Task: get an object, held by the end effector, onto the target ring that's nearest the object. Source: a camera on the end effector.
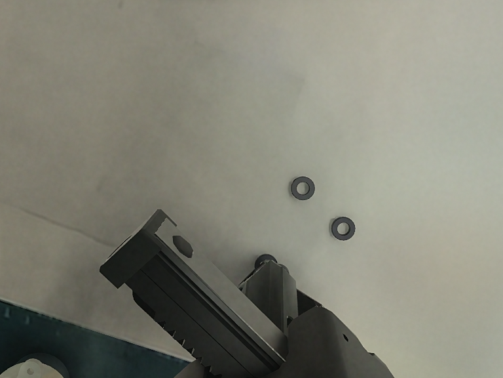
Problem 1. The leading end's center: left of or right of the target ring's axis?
Right
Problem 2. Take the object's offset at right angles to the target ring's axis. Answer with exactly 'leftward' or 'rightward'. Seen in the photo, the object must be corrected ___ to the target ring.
leftward
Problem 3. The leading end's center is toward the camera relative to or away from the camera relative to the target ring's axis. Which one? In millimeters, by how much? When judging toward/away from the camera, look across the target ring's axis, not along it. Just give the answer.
Away, 3.7 mm
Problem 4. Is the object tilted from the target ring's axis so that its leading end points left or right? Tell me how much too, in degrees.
Unclear from this view: somewhere between 17° left and 20° right. I'd look again from closer, or from another side.
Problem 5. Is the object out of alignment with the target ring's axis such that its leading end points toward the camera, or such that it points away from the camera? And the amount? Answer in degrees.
Unclear from this view: probably between 38° toward and 0°. A closer look or another angle would help.
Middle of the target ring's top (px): (266, 266)
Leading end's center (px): (277, 273)
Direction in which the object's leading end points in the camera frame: [0.07, -0.30, 0.95]
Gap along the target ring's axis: 1.2 mm
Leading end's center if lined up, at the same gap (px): (266, 267)
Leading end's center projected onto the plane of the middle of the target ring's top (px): (277, 273)
